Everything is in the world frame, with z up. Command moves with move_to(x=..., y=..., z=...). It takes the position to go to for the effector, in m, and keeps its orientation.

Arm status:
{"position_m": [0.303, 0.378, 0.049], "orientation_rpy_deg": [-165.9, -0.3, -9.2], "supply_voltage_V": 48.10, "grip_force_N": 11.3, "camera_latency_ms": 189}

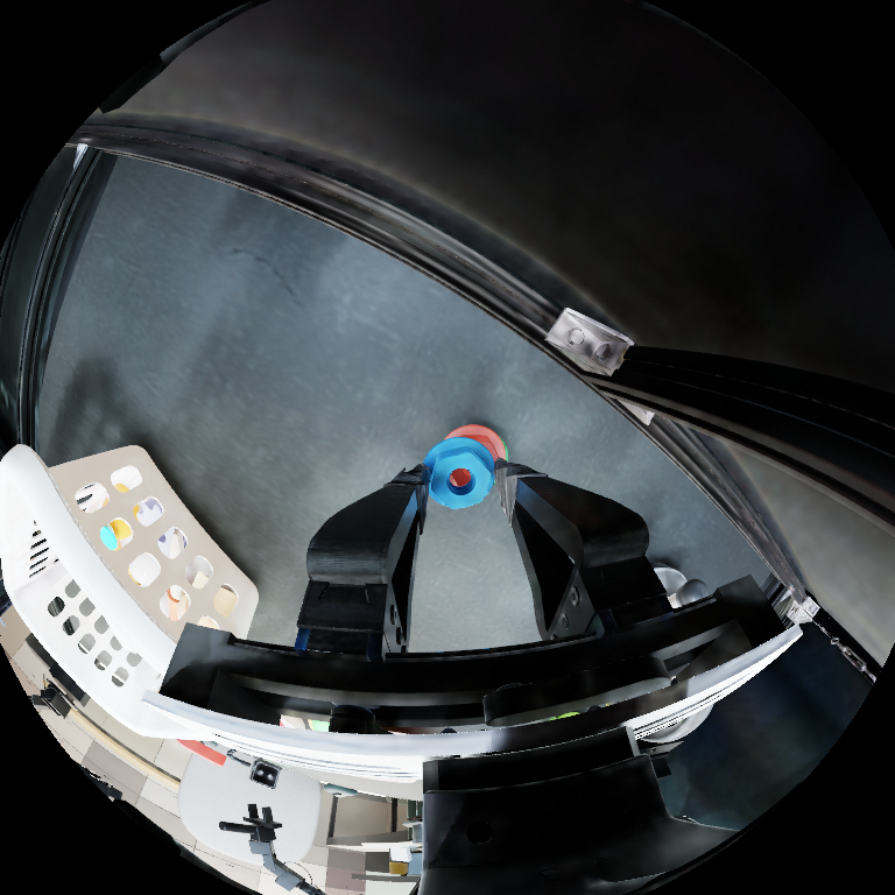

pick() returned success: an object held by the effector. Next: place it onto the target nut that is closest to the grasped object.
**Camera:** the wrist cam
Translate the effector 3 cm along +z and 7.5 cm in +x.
move_to(x=0.378, y=0.378, z=0.079)
